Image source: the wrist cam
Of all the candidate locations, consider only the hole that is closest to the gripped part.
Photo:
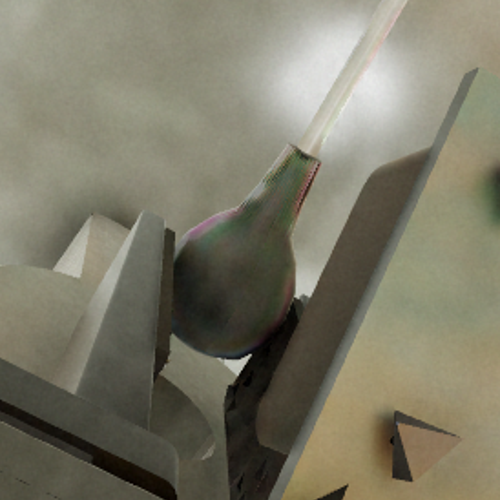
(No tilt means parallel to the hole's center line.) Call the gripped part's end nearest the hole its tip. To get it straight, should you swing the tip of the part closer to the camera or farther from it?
farther
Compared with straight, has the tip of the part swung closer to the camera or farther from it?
closer
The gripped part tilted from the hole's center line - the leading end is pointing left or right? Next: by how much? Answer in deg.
6 degrees right
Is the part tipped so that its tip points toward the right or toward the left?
Its tip points toward the right.
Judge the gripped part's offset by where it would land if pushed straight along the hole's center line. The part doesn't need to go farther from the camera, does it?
Yes, it does.
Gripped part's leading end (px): [193, 344]
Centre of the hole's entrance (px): [151, 405]
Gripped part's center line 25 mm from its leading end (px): [272, 210]
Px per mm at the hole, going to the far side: 2.6
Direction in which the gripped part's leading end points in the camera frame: [-0.50, 0.85, 0.15]
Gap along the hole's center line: 13.5 mm
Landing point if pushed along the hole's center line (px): [146, 407]
